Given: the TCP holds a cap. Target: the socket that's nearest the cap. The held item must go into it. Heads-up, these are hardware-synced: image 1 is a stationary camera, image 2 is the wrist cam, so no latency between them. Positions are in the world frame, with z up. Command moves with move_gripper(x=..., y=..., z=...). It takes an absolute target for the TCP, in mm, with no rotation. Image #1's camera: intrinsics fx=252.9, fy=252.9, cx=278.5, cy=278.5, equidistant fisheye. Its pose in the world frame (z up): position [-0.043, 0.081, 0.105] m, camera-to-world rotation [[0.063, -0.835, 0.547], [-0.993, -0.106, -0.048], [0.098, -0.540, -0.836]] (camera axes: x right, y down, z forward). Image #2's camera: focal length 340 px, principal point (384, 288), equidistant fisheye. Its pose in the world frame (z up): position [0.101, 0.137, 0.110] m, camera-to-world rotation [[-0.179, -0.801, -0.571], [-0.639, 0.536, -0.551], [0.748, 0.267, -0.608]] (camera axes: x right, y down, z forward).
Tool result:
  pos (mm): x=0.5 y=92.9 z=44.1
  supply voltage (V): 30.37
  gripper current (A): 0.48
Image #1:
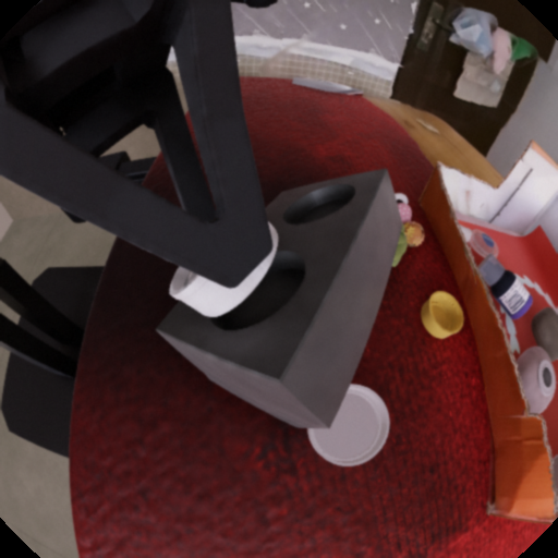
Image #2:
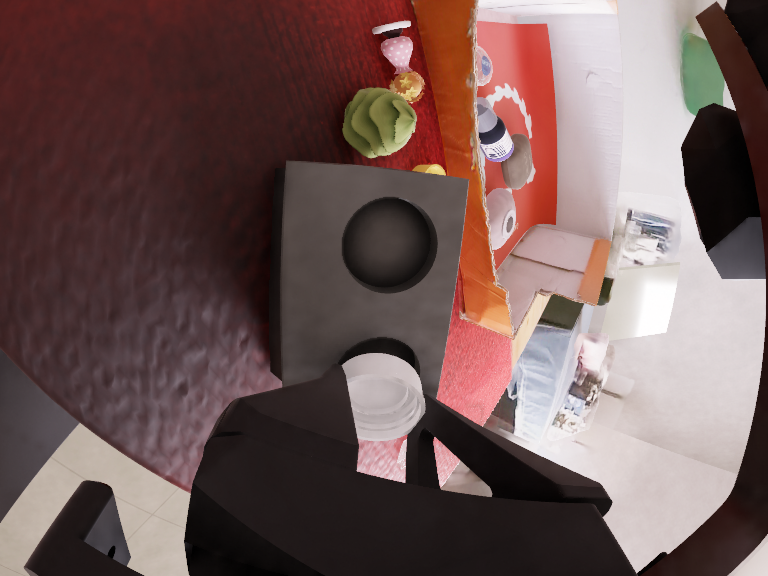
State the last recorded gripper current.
0.48 A

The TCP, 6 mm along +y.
move_gripper(x=0.5, y=98.9, z=44.1)
